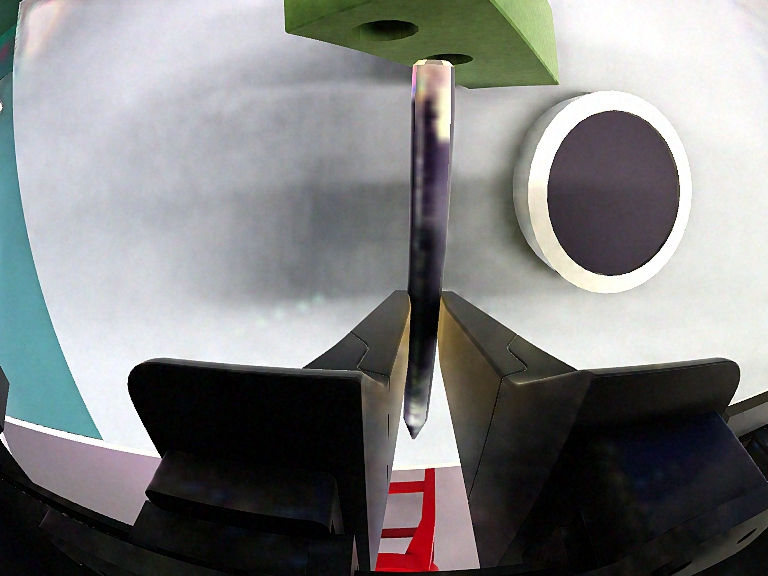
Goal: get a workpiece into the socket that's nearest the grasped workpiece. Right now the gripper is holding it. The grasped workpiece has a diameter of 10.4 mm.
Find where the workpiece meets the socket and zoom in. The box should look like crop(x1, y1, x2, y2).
crop(290, 0, 590, 300)
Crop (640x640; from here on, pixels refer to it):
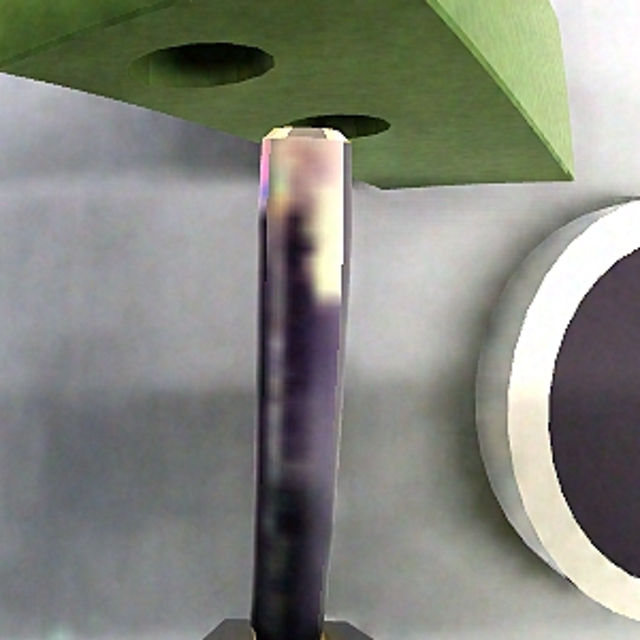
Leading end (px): (306, 130)
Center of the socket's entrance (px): (200, 67)
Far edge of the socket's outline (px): (206, 87)
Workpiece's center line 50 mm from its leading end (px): (291, 554)
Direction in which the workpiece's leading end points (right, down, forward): [0.00, -0.88, -0.47]
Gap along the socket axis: 8 mm
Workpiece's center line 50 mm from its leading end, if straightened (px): (328, 575)
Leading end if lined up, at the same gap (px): (205, 137)
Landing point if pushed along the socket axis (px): (300, 60)

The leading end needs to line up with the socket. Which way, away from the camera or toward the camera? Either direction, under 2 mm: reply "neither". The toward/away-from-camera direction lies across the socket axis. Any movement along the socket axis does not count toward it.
neither

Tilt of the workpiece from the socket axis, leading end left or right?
Right

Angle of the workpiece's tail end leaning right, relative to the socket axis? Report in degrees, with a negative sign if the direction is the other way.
-5

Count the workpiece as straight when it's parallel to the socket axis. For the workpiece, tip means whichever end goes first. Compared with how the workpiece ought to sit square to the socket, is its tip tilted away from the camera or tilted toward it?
Toward it

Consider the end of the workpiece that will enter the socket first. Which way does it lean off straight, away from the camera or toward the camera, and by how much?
Toward the camera, 8°
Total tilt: 9°
